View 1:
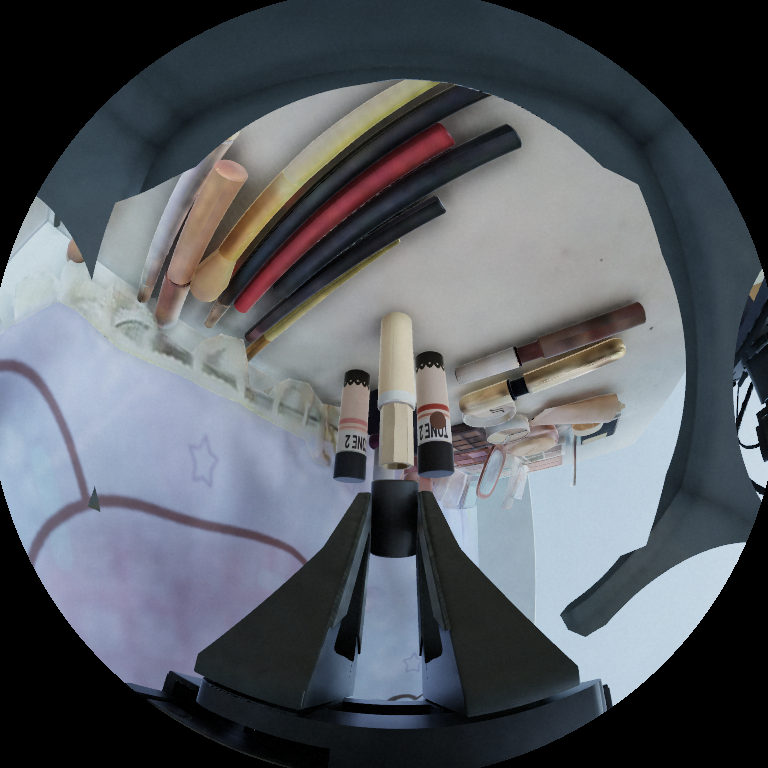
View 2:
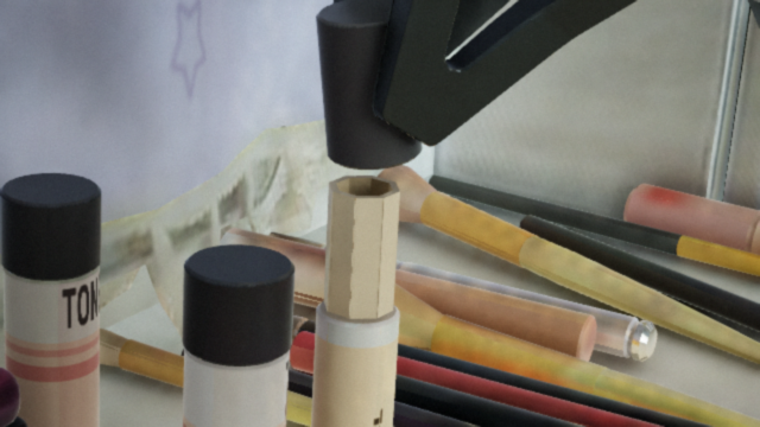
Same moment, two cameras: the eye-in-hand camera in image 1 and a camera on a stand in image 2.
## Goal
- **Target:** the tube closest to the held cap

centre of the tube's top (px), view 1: (396, 466)
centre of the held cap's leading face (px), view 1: (395, 480)
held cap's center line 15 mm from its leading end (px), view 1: (394, 518)
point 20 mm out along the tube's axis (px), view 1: (395, 515)
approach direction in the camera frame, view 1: [0.02, -0.85, 0.52]
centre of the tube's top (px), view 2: (364, 186)
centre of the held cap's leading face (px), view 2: (375, 153)
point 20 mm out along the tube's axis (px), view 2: (369, 88)
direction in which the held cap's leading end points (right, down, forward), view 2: [0.07, 0.92, 0.39]
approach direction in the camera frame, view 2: [-0.05, 0.94, 0.34]
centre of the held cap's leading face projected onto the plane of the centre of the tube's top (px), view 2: (373, 185)
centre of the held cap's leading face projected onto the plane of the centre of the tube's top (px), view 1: (395, 465)
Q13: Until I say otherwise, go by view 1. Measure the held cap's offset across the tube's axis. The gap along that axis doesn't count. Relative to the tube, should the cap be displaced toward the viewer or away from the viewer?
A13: Away from the viewer
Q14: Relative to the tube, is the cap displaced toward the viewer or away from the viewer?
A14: Toward the viewer
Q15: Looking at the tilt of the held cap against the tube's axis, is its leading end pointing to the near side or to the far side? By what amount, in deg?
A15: near side, 8 degrees
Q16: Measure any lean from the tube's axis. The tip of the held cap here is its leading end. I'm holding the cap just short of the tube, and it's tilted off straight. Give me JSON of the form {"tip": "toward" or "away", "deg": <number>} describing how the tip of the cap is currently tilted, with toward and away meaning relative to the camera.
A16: {"tip": "toward", "deg": 8}
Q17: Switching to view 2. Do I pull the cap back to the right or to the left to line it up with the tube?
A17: left
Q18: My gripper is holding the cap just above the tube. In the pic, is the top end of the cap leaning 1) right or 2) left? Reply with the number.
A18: 2
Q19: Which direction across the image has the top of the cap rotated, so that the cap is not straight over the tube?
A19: Left
